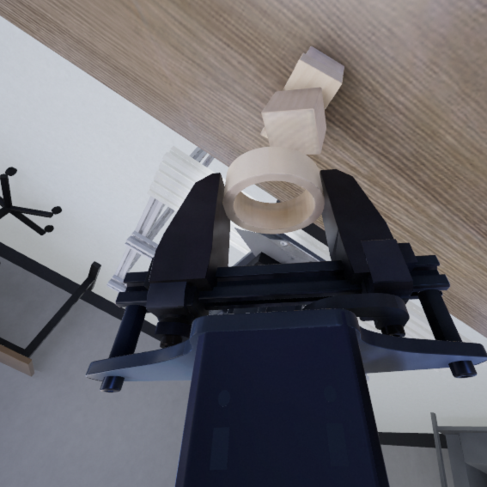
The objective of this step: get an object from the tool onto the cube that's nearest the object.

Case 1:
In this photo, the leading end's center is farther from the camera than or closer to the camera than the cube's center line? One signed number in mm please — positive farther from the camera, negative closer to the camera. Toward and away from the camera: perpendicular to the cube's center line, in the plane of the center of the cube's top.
2

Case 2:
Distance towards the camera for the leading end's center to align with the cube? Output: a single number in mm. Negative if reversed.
2

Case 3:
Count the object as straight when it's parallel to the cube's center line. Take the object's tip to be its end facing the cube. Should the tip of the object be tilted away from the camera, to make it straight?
Yes

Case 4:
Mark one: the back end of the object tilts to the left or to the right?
right

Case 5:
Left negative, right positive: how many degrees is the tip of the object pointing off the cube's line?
-18°
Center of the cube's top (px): (291, 134)
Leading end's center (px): (273, 180)
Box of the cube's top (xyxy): [260, 108, 320, 156]
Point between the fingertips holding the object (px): (273, 188)
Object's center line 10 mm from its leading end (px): (273, 198)
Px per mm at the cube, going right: 1.8
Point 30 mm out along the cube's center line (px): (278, 165)
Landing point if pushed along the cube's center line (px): (290, 137)
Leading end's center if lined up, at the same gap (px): (273, 176)
